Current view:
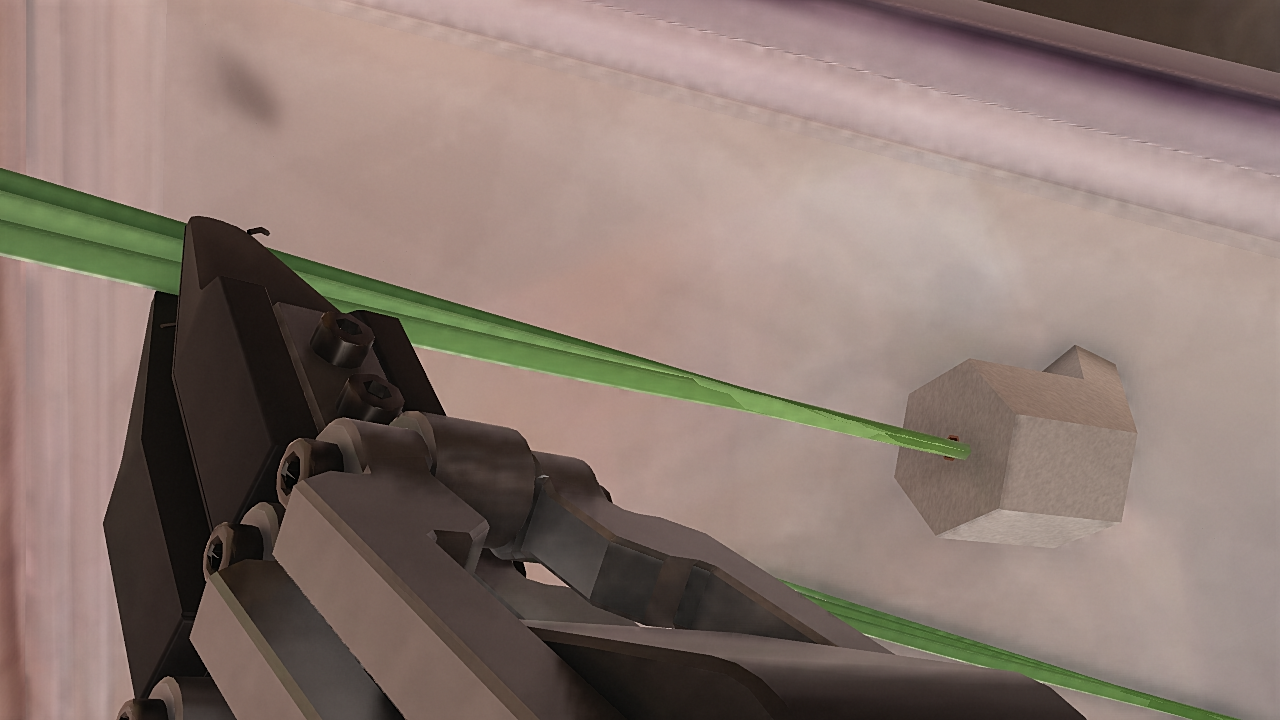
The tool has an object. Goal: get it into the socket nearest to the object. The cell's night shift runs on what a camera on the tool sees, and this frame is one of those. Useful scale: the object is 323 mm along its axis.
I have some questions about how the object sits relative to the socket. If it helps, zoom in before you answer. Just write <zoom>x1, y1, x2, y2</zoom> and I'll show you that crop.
<zoom>860, 370, 1030, 540</zoom>
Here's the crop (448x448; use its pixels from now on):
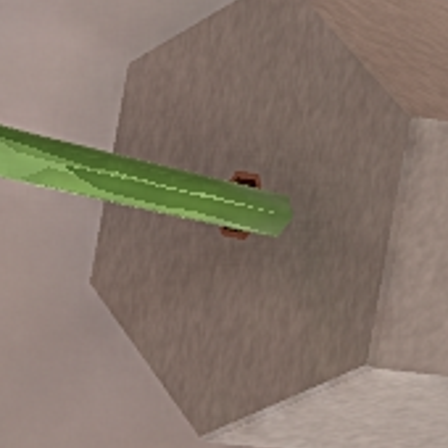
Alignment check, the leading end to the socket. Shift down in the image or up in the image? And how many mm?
up, 0.5 mm
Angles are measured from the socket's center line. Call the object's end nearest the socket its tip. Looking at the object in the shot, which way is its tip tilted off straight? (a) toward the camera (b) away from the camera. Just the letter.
b
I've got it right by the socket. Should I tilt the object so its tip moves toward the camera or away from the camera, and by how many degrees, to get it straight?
Tip toward the camera, 10.4°
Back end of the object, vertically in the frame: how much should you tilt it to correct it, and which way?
4.0°, down
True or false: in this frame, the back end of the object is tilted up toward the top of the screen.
True
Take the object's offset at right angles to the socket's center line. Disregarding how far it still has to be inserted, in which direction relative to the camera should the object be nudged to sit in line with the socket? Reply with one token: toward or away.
away
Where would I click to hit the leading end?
(280, 216)
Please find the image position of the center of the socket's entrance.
(240, 205)
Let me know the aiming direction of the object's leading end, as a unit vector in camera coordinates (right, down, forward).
[0.77, 0.20, 0.61]
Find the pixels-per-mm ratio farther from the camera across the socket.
8.6
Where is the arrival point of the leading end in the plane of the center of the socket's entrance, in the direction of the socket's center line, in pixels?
(297, 219)
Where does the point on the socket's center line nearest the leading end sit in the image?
(224, 203)
